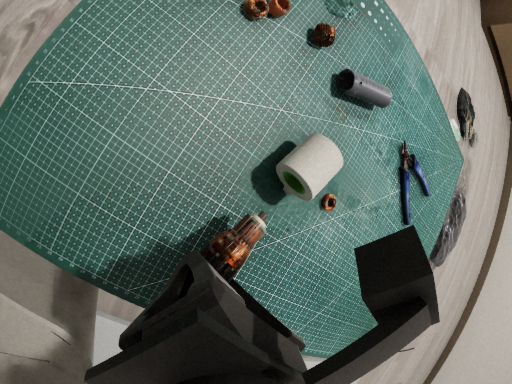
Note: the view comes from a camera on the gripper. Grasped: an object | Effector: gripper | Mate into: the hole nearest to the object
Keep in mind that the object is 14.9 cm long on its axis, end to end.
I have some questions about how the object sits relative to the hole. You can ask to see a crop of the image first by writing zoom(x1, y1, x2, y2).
zoom(200, 120, 350, 270)
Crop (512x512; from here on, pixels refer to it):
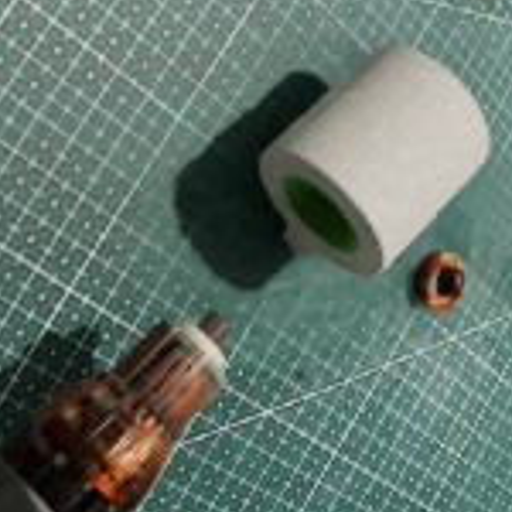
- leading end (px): (222, 320)
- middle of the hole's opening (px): (319, 215)
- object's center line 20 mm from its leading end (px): (157, 388)
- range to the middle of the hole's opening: 21.2 cm
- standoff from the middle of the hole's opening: 36.4 mm
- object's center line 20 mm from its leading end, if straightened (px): (155, 386)
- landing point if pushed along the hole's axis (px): (336, 208)
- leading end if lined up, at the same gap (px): (210, 322)
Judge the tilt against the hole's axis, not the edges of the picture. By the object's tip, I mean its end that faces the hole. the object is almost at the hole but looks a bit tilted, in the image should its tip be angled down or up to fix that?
its tip should be angled down.
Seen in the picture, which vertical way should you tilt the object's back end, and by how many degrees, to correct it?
Up, 2°
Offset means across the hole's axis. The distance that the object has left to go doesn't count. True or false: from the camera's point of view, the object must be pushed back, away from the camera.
True
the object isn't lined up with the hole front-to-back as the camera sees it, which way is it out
forward, toward the camera
